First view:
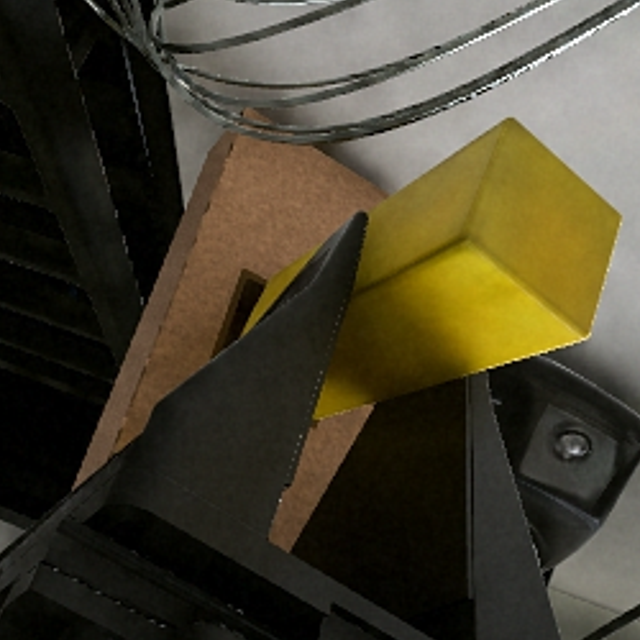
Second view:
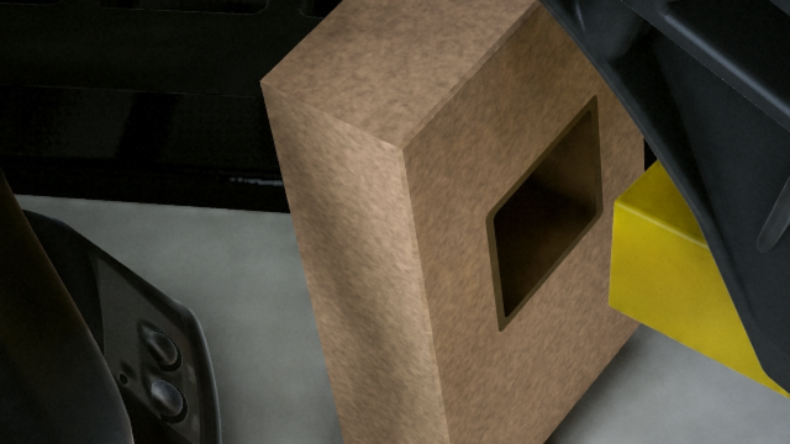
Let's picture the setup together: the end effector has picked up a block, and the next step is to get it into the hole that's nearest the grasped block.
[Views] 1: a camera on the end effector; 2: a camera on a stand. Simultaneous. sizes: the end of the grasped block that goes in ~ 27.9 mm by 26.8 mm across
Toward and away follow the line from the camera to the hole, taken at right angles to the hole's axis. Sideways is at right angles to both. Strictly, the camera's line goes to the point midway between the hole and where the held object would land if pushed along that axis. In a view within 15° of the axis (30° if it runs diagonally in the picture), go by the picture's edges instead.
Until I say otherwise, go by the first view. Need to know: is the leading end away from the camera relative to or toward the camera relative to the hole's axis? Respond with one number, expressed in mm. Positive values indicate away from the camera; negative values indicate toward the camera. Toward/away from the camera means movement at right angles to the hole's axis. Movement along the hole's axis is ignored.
-9.3

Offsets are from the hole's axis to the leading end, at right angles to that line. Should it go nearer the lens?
No

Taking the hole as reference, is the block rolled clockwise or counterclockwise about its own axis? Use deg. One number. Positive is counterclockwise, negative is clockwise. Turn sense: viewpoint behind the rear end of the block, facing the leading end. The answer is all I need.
-8

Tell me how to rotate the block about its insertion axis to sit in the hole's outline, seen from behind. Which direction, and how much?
Counterclockwise, 8 degrees

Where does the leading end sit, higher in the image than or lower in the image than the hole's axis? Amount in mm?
lower, 1.6 mm
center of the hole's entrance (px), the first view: (279, 348)
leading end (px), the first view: (292, 348)
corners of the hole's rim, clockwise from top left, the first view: (247, 277), (338, 326), (311, 420), (213, 373)
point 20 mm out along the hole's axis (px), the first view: (315, 329)
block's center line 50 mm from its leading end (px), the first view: (421, 287)
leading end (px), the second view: (651, 213)
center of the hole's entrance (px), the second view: (547, 215)
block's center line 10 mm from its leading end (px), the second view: (697, 235)
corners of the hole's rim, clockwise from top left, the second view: (590, 107), (596, 213), (505, 320), (492, 216)
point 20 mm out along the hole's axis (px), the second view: (636, 257)
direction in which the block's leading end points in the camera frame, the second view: [-0.78, -0.41, 0.47]
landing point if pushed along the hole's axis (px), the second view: (559, 170)
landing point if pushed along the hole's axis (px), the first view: (256, 366)
